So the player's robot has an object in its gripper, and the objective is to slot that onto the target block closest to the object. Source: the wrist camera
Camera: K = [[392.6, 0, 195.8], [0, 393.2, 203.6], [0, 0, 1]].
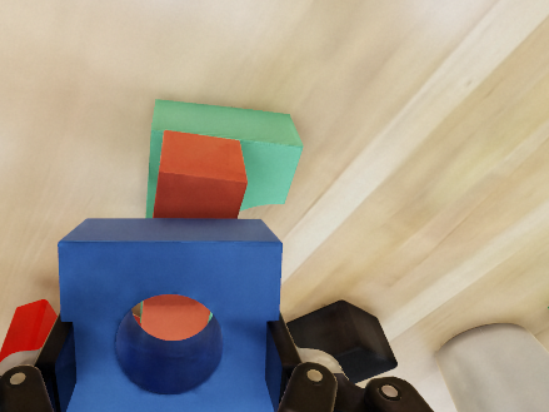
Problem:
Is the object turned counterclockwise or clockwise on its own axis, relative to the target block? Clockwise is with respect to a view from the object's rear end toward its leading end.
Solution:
Counterclockwise
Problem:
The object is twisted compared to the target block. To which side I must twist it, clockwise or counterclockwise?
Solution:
Clockwise
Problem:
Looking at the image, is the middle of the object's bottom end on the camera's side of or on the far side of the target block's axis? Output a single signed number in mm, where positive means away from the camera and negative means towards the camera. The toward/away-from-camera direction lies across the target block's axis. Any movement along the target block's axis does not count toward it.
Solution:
-21.6
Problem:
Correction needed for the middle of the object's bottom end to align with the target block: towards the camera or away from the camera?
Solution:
Away
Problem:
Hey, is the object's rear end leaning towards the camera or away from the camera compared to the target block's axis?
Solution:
Towards
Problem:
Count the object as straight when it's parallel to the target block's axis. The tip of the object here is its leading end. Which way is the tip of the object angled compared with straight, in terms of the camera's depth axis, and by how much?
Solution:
Away from the camera, 27°
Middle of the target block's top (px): (179, 297)
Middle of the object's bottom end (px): (174, 301)
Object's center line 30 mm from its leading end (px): (172, 335)
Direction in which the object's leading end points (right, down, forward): [-0.03, -0.17, 0.98]
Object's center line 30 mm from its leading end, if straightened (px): (171, 364)
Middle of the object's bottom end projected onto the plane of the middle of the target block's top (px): (175, 268)
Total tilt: 27°
